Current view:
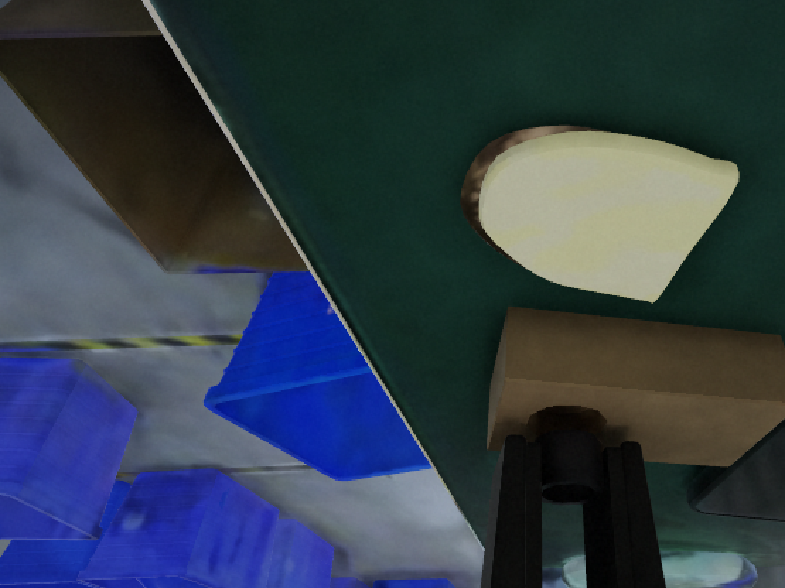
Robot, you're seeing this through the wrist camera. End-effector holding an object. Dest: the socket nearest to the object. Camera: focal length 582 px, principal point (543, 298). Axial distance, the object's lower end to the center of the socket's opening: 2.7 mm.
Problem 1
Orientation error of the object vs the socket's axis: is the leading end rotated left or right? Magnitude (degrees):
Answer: Left, 1°

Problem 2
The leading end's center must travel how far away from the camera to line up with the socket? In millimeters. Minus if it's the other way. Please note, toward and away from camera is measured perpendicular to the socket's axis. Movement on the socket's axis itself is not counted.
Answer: -3.9

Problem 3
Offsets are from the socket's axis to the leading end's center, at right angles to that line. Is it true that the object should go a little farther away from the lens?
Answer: No

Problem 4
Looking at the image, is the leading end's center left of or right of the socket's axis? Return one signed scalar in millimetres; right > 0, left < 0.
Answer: -0.2

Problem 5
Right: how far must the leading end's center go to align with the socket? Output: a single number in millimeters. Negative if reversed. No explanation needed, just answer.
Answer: +0.2
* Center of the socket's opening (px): (566, 423)
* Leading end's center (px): (566, 443)
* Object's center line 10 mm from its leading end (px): (568, 489)
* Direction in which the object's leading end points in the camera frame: [-0.02, -0.79, 0.61]
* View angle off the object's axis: 66°
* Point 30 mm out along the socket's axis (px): (571, 578)
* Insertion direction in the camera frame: [0.00, -0.79, 0.61]
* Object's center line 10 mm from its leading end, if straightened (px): (567, 489)
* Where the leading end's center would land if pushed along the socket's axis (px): (565, 431)
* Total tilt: 1°
